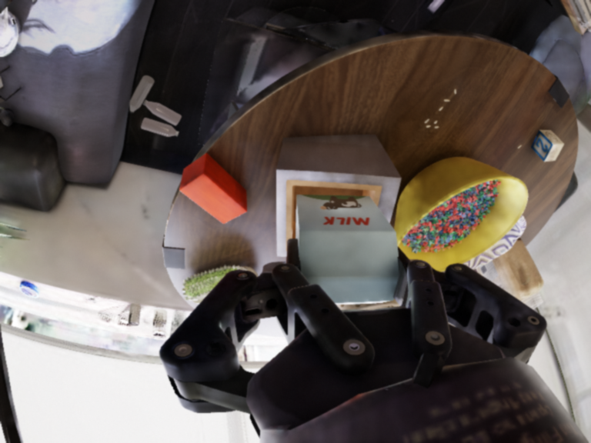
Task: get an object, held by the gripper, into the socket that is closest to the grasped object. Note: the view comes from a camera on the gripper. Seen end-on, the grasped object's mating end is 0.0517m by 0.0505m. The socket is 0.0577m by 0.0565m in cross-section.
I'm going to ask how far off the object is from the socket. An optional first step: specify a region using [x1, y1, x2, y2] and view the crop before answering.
[270, 110, 480, 320]
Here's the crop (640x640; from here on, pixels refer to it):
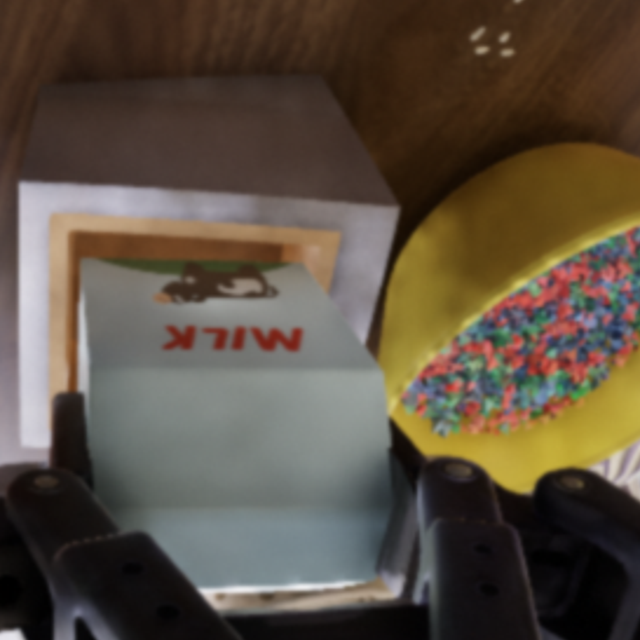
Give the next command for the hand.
Swing the object's tail end 5° left and 10° away from the camera, pivoting on its leading end. Then push it straight in.
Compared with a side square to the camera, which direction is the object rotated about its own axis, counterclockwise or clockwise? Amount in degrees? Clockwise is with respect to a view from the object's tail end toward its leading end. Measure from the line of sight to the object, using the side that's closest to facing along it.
Clockwise, 19°
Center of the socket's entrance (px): (184, 338)
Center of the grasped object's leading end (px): (187, 359)
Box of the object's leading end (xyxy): [75, 257, 305, 448]
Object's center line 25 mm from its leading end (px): (202, 413)
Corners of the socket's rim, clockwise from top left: (68, 230), (322, 245), (280, 430), (62, 419)
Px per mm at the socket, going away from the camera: 3.3
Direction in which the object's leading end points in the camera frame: [-0.02, -0.43, 0.90]
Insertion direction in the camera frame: [0.05, -0.60, 0.80]
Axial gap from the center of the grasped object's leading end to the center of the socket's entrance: 6.7 mm
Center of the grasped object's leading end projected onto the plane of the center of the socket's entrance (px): (185, 342)
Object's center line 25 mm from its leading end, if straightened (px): (193, 431)
